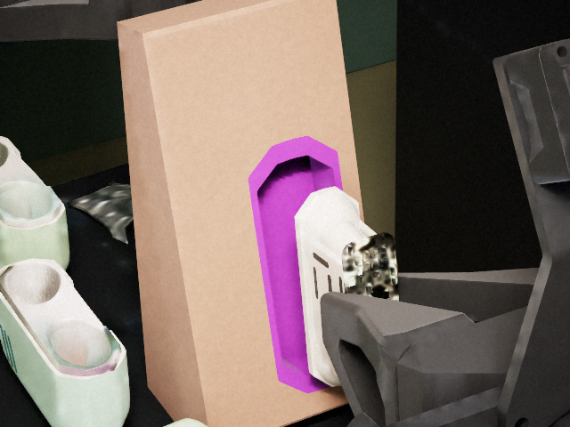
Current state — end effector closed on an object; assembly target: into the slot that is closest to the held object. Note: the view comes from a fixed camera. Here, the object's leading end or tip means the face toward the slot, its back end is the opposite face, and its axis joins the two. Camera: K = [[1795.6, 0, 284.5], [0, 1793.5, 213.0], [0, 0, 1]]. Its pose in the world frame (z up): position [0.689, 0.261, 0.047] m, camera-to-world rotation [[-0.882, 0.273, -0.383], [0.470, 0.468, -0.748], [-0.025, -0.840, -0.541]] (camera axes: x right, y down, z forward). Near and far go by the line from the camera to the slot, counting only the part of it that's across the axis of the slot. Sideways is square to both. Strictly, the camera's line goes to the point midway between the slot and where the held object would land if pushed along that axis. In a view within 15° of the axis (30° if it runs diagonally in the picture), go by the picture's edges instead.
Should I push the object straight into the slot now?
No. Tilt the object's back end 4° up in the image and 3° closer to the camera, pivoting on its leading end. Shift the object 4 mm closer to the camera. Then slide it straight in.

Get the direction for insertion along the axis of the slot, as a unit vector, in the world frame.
[0.00, -0.97, -0.23]

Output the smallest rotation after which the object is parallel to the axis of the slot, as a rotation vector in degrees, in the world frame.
[5, 0, 0]

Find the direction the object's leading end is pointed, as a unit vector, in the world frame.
[-0.01, -0.99, -0.15]

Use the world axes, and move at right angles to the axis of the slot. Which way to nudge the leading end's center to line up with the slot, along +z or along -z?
+z

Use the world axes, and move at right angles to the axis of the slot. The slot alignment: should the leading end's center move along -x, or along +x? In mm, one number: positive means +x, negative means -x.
+2

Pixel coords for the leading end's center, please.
(330, 286)

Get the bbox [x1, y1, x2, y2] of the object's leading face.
[294, 187, 364, 380]

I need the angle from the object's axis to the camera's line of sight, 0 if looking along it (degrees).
37°

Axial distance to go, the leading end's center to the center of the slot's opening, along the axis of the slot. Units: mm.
9 mm

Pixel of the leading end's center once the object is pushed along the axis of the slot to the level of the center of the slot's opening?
(315, 276)
